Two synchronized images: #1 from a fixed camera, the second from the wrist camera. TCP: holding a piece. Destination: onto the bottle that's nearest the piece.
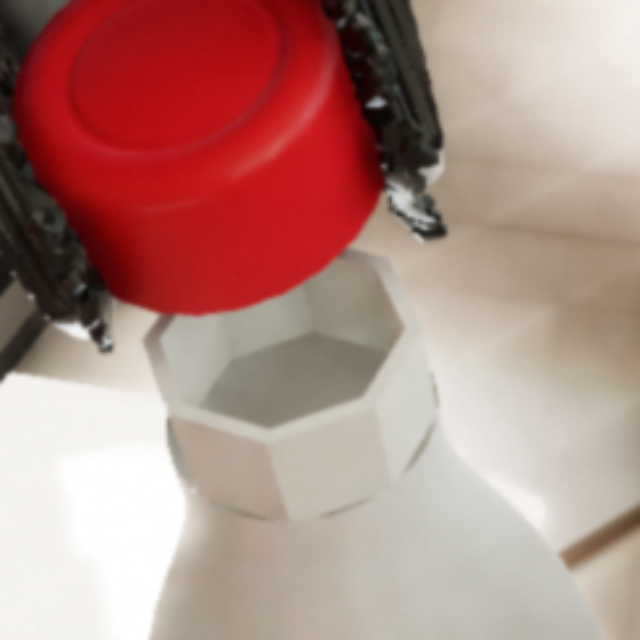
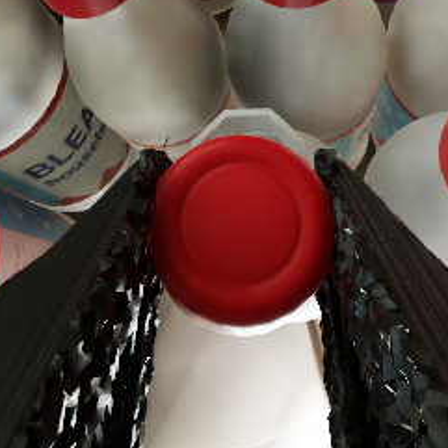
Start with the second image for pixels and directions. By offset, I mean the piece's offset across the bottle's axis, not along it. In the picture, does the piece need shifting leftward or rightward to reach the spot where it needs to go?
It needs shifting rightward.
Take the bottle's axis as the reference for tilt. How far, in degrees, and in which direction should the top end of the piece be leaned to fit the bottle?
8° to the left
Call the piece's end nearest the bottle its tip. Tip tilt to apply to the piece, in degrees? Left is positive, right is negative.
-8°
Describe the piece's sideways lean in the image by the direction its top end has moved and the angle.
Right, 8°
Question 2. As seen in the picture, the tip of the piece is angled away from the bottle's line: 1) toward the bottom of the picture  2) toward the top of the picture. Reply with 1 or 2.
1
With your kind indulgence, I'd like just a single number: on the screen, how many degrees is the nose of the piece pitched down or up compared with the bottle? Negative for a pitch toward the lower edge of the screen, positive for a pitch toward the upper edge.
-4°
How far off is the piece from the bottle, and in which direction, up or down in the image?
14.5 mm down
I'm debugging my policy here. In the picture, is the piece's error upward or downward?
Downward
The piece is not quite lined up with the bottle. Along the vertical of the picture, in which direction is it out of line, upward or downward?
Downward
